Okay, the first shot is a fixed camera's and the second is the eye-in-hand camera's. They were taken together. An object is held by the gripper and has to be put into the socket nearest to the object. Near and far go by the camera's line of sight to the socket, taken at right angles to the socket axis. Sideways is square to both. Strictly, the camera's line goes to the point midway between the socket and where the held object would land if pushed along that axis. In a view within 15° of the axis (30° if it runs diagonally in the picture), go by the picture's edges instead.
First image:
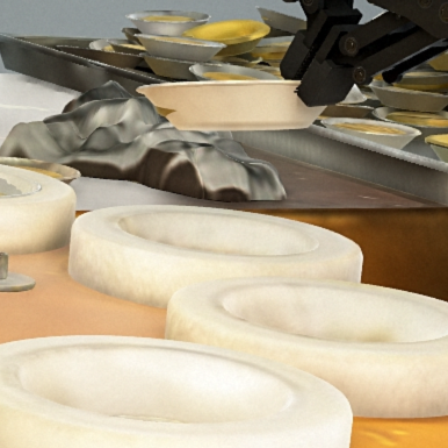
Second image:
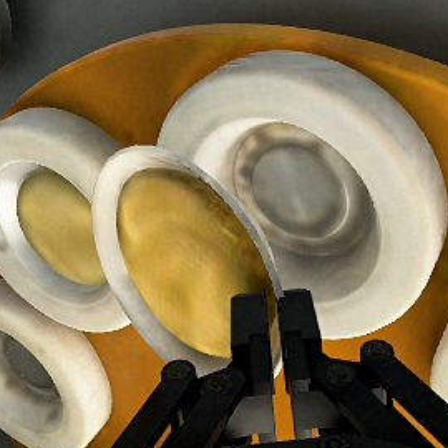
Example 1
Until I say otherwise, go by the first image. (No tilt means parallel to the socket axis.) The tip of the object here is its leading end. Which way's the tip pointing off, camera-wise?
Toward the camera.
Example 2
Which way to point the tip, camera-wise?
Away from the camera.
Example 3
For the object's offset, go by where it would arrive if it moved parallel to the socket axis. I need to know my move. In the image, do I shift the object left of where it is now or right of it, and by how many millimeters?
Left of it, 4.8 mm
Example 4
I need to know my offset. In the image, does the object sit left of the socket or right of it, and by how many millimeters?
Right of it, 4.8 mm
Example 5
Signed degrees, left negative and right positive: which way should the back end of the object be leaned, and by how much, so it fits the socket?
+7°
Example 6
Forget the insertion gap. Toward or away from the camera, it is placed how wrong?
Too far away from the camera
